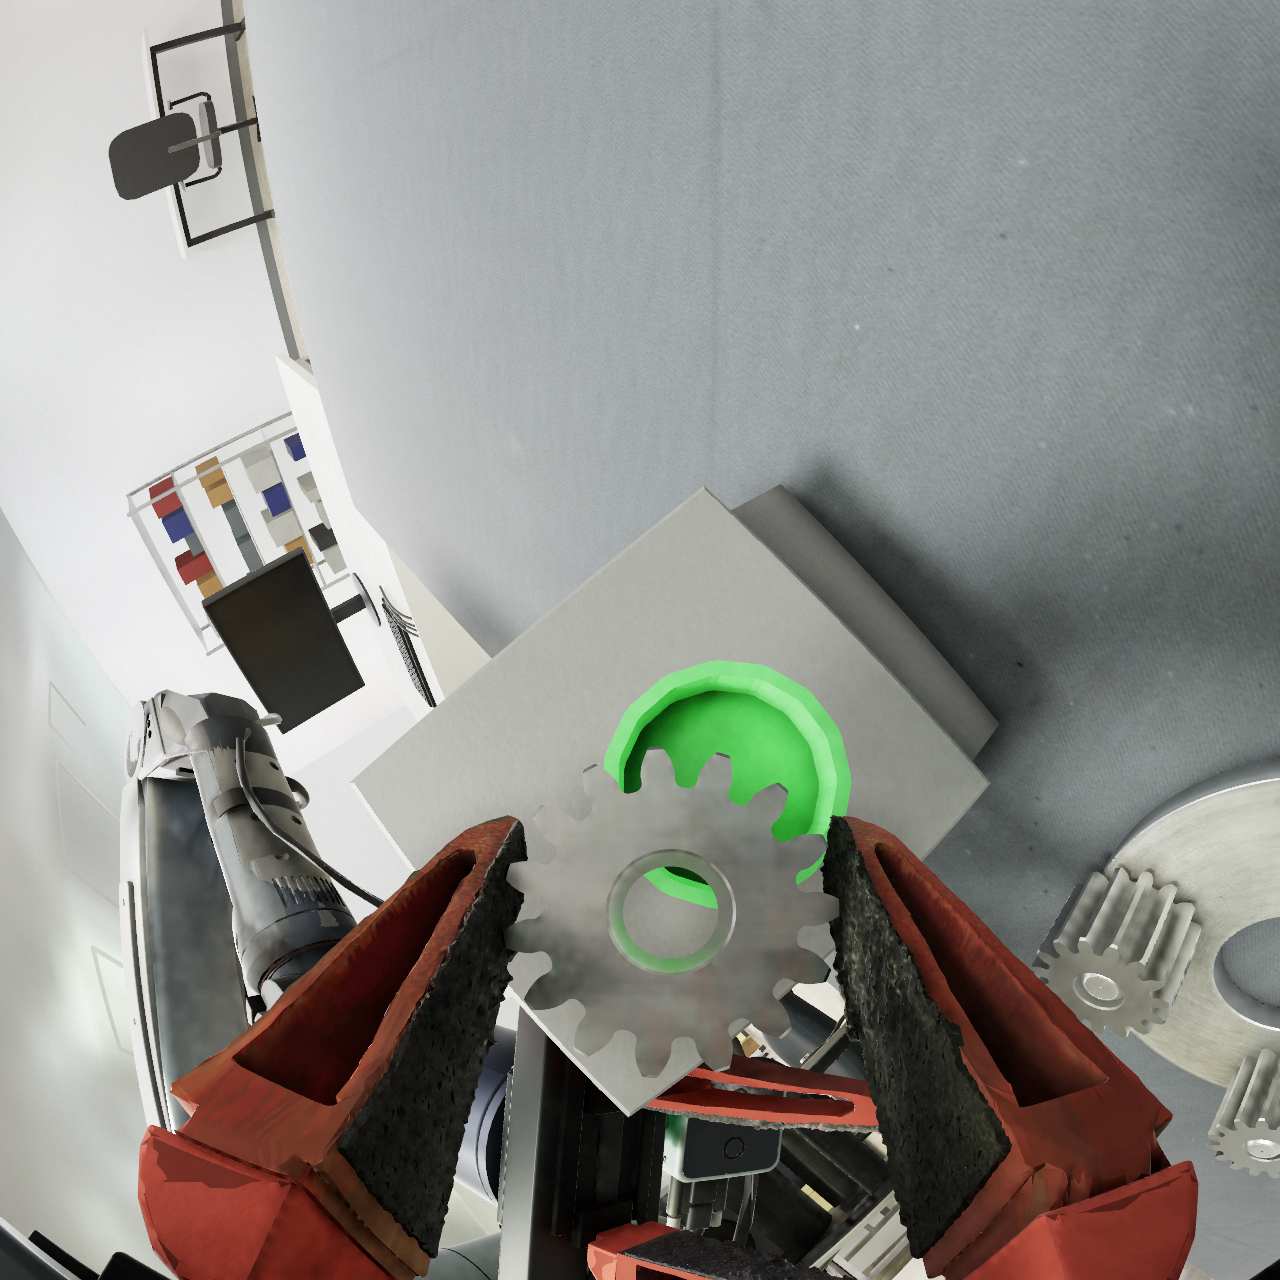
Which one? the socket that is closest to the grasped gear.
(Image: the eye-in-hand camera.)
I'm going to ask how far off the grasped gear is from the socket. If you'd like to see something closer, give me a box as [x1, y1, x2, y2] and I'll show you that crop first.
[230, 570, 920, 1260]
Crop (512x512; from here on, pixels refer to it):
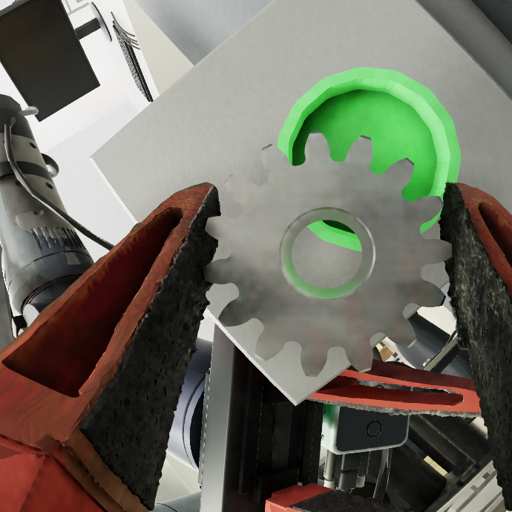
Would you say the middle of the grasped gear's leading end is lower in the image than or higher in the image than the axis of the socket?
lower
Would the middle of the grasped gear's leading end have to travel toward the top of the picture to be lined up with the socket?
yes
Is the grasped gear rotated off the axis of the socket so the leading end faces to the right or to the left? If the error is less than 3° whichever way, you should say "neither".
neither
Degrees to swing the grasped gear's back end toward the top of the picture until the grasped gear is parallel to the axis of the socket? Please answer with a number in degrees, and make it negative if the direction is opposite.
-8
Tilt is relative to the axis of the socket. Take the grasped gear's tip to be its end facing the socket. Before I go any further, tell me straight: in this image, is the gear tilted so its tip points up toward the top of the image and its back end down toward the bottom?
No
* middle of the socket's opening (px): (370, 158)
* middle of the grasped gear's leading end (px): (326, 254)
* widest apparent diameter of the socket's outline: 162 px
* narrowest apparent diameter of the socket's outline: 160 px
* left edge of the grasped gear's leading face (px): (229, 252)
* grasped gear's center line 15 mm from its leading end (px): (327, 254)
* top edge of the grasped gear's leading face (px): (326, 159)
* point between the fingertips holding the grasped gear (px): (330, 228)
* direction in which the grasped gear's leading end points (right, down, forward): [0.05, 0.41, 0.91]
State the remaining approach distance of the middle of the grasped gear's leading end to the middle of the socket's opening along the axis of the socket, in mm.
Hard to tell from nearly end-on: about 16 to 30 mm. A side view would help.
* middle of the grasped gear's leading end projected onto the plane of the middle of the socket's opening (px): (326, 242)
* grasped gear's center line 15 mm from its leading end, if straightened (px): (327, 265)
